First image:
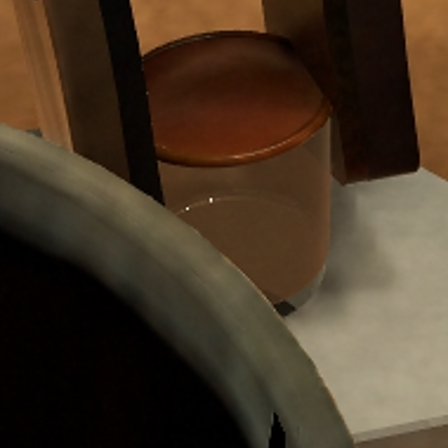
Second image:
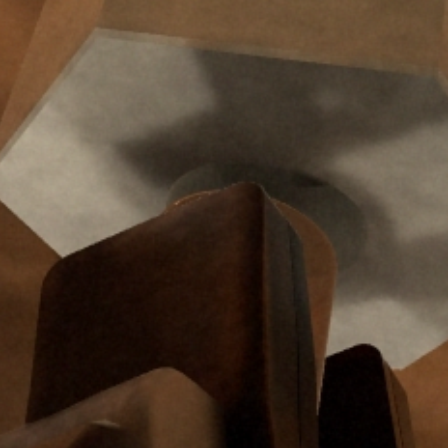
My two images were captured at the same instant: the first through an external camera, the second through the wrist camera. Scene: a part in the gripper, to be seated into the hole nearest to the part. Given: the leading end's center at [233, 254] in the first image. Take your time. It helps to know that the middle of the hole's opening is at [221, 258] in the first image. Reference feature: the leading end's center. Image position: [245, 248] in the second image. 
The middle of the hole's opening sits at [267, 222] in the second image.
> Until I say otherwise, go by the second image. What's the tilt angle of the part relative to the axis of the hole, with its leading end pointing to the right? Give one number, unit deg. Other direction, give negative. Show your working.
Leading end at [245, 248]
10 mm back along its center line: [225, 333]
If it were straight, that would be at [226, 339]
The difference has a component of 2.1 px to the left
At about 10.88 px/mm, that's 2.1 / 10.88 = 0.2 mm
Its back end leans asin(0.2 / 10) = 1° that way, so its leading end points to the right
Answer: 1
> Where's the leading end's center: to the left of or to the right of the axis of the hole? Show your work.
Leading end at [245, 248], hole at [267, 222]
Gap along the axis ≈ 2.3 mm
Pushed straight in, it lands at [249, 228]
Its miss has a component of 16.5 px to the left
Scale that way ≈ 10.25 px/mm
Offset = 16.5 / 10.25 = 1.6 mm
Answer: Left
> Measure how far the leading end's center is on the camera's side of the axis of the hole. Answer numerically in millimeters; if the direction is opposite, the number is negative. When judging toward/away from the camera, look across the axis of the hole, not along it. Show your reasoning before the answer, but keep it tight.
The second image: leading end at [245, 248], hole at [267, 222]
The first image: leading end at [233, 254], hole at [221, 258]
Let g be the gap along the axis, d the offset away from the second image's camera, and s the offset to the right in the second image
s ≈ -1.6 mm
In the second image it looks 2.8 mm out along the axis: 0.84 g + 0.55 d = 2.8
In the first image it looks 1.1 mm across the axis (right is positive): 0.96 d + 0.29 s = 1.1
Solving: g = 2.3 mm, d = 1.6 mm
Answer: -1.6
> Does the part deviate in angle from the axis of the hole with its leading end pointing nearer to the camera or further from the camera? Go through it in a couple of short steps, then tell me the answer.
Leading end at [245, 248]
10 mm back along its center line: [225, 333]
If it were straight, that would be at [226, 339]
The difference has a component of 5.5 px nearer to the camera
At about 5.35 px/mm, that's 5.5 / 5.35 = 1.0 mm
Its back end leans asin(1.0 / 10) = 6° that way, so its leading end points further from the camera
Answer: Further
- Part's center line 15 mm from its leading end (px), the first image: [222, 125]
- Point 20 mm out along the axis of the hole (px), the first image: [229, 88]
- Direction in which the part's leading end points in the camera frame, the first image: [0.11, 0.83, 0.55]
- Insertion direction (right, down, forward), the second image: [0.17, -0.71, 0.68]
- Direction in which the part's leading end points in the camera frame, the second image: [0.18, -0.63, 0.75]
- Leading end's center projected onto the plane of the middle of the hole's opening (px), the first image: [232, 272]
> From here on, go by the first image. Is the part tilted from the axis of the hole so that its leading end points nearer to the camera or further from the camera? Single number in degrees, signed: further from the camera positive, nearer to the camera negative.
-1
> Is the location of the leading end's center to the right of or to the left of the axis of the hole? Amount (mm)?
Right, 1.1 mm
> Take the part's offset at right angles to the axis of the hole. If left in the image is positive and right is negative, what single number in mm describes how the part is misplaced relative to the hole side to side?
-1.1 mm
